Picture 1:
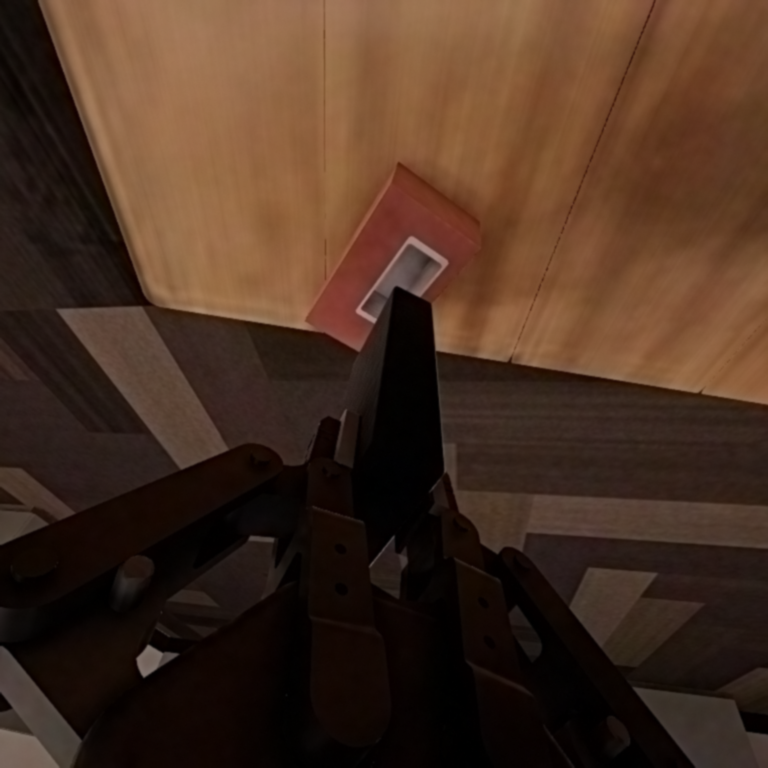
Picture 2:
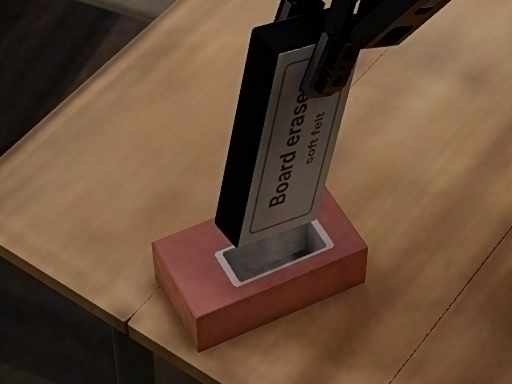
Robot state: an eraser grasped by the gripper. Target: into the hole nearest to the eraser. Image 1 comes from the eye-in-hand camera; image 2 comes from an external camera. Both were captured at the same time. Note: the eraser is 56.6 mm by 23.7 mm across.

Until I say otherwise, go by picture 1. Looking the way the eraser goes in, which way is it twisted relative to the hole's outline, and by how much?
Counterclockwise, 7°
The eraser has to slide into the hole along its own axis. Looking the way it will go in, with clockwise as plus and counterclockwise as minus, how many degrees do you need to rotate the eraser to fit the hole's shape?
+7°
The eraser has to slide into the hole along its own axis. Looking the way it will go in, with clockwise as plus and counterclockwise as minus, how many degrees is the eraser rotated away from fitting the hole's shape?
-7°
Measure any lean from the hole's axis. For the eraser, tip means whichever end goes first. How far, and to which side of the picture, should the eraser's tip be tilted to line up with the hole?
2° to the right
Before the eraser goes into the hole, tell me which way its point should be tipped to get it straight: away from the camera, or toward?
Toward
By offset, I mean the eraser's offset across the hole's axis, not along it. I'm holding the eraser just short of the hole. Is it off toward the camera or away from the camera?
It's off away from the camera.
